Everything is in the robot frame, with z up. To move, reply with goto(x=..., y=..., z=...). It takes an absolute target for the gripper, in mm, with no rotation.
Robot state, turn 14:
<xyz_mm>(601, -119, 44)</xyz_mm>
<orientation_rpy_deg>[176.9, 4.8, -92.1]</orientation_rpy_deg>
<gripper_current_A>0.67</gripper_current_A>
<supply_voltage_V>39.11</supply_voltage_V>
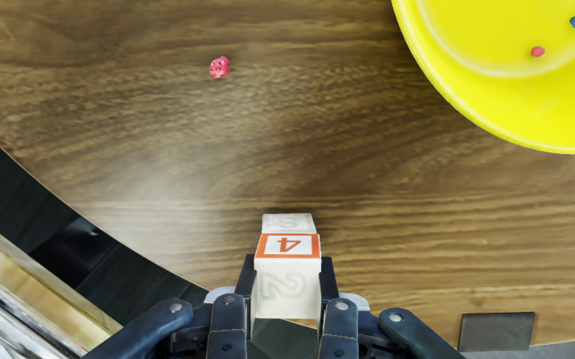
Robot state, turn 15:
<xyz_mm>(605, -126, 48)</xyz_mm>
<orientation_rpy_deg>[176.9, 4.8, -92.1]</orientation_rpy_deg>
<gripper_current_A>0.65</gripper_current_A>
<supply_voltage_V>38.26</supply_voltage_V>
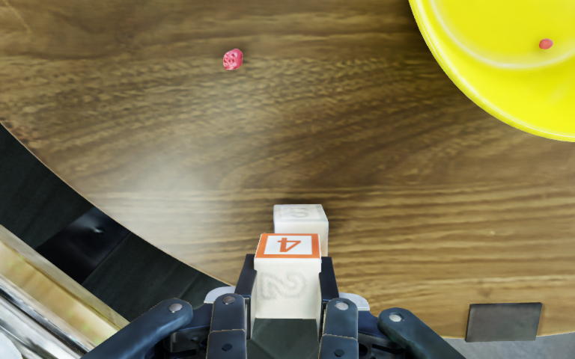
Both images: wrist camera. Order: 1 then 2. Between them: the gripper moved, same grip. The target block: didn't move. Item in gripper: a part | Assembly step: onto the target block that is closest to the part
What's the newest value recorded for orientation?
[176.9, 4.8, -92.1]
